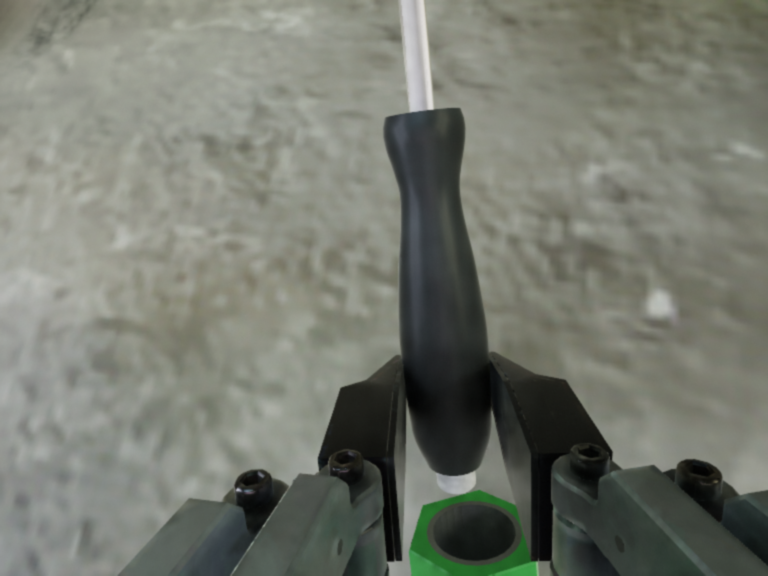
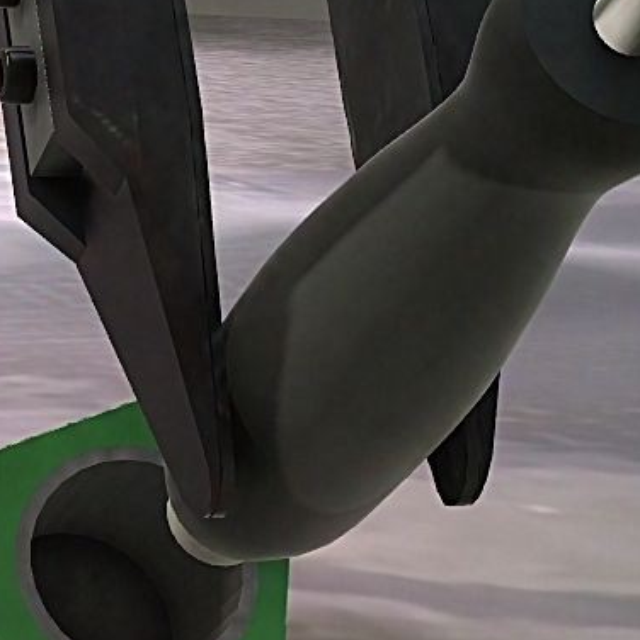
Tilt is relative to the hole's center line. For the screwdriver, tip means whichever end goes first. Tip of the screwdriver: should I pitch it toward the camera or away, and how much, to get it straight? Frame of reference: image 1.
Toward, 3°
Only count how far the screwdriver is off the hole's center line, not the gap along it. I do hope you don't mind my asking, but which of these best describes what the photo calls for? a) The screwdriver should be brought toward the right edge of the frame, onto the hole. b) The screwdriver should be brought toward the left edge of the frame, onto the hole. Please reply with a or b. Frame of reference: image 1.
a
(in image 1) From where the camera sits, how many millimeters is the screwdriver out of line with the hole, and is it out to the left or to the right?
3.3 mm, to the left
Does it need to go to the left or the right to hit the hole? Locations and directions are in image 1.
right
